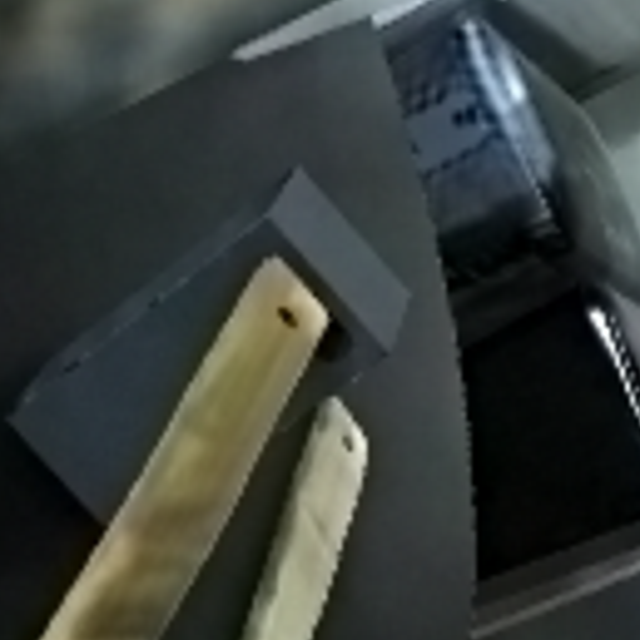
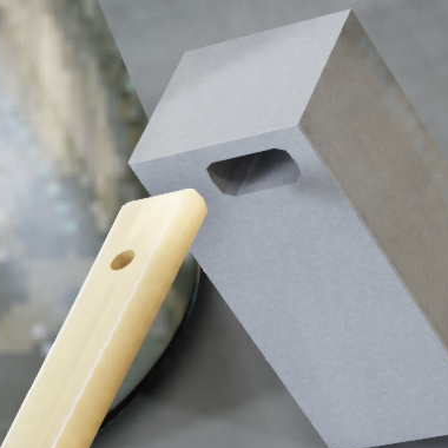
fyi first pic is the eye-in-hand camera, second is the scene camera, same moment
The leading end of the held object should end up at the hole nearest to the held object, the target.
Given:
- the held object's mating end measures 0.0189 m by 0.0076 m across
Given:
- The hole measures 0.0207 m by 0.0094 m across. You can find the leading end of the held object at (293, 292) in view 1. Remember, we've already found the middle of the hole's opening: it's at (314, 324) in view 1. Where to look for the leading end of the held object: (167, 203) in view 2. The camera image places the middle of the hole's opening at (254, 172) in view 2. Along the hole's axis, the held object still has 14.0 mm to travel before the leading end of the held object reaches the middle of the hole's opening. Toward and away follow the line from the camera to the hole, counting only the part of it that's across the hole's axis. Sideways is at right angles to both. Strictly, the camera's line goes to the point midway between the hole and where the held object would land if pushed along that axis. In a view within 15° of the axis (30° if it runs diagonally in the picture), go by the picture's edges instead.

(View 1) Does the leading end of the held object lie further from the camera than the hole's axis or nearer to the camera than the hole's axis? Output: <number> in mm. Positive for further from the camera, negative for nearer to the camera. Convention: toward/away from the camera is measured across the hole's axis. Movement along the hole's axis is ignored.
-11.3
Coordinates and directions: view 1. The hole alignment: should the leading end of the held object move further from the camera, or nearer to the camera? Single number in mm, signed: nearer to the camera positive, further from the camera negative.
-11.3
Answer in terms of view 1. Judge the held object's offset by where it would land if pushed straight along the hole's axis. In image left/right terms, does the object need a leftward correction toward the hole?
No
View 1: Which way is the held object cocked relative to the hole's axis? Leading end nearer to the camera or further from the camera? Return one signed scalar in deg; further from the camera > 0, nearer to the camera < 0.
+0.6
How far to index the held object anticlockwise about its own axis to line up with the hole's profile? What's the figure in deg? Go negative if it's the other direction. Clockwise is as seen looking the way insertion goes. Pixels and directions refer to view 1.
-0.4
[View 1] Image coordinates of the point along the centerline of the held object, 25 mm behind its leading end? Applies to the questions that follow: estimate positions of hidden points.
(270, 336)
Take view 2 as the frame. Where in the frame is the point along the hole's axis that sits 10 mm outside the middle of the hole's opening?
(238, 206)
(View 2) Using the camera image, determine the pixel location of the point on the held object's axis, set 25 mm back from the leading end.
(123, 290)
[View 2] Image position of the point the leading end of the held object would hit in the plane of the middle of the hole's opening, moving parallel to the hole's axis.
(190, 157)
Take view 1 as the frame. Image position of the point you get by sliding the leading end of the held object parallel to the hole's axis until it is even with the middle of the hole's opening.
(305, 268)
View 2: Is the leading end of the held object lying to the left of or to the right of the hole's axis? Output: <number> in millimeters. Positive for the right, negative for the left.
-12.9
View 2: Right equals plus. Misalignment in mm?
-12.9 mm
